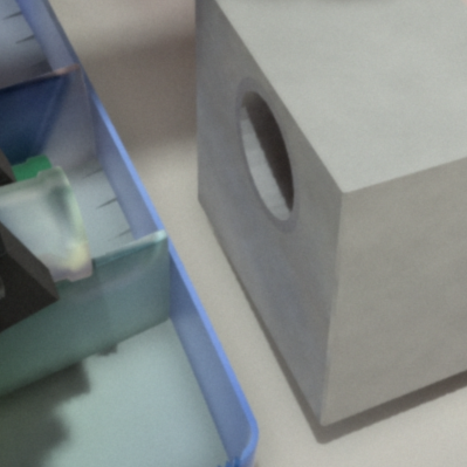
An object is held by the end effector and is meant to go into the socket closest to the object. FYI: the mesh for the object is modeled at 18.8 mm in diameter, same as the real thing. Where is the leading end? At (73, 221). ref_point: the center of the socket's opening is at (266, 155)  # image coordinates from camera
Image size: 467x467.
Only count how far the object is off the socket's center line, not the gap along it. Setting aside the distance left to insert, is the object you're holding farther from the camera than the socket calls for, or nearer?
Farther
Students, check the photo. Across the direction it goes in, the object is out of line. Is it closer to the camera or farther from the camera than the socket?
Farther
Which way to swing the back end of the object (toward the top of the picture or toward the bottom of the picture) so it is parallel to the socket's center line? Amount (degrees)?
1° up
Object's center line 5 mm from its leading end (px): (43, 230)
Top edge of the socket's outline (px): (248, 90)
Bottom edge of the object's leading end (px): (90, 276)
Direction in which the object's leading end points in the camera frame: [0.85, -0.25, 0.45]
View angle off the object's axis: 82°
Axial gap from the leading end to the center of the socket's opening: 34 mm
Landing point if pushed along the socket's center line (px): (263, 168)
